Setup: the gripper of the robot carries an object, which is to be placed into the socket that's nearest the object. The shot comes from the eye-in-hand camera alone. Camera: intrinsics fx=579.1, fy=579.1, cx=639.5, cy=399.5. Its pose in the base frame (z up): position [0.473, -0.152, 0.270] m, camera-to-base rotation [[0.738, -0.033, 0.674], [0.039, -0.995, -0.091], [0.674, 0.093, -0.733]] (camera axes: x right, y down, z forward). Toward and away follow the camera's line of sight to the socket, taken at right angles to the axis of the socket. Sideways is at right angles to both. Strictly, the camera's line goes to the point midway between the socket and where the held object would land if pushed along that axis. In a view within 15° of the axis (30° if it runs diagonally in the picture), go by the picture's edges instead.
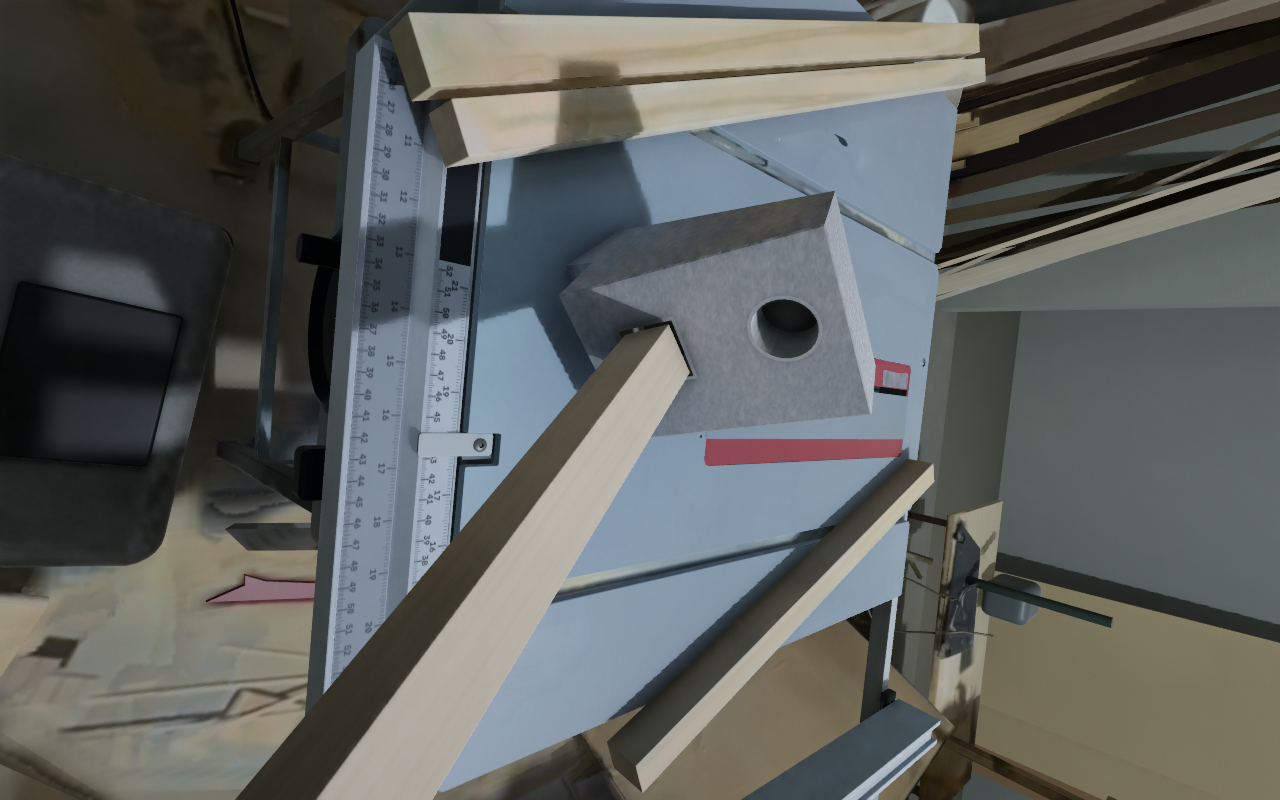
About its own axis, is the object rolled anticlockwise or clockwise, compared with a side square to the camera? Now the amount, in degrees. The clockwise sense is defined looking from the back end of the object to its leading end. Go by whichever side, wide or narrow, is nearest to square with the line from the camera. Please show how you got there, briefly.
Across its leading end, its midline runs from (646, 329) to (668, 376)
Square to the camera, that would run from (634, 337) to (680, 369)
So it's rolled about 36° clockwise
Final answer: 36° clockwise

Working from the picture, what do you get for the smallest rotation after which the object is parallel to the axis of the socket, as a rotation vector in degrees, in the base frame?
[0, 2, 1]

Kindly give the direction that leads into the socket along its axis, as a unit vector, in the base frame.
[0.78, 0.52, -0.37]

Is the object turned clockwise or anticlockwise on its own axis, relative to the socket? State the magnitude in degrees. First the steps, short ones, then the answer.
Across its leading end, its midline runs from (646, 329) to (668, 376)
Matched to the socket, that would run from (647, 329) to (667, 376)
So it's rolled about 2° anticlockwise
Final answer: 2° anticlockwise

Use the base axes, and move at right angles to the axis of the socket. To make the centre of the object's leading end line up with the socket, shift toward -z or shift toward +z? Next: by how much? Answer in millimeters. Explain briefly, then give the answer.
Move to the right ≈ -0.4 mm, along [0.62, -0.50, 0.61]
Move further from the camera ≈ 2.1 mm, along [0.13, -0.70, -0.71]
z: -0.4 × 0.61 + 2.1 × -0.71 = -1.7 mm
Final answer: 1.7 mm -z

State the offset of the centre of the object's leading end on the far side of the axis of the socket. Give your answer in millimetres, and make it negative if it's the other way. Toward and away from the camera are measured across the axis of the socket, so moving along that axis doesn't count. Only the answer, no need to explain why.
-2.1

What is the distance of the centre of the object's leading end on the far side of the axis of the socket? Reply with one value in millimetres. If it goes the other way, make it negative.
-2.1
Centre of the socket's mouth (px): (656, 353)
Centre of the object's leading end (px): (657, 353)
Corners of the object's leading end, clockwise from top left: (624, 334), (668, 323), (690, 372), (646, 380)
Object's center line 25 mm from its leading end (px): (636, 382)
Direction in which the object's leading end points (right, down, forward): [0.38, -0.56, 0.74]
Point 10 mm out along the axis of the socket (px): (649, 364)
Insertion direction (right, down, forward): [0.35, -0.57, 0.74]
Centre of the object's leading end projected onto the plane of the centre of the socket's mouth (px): (658, 351)
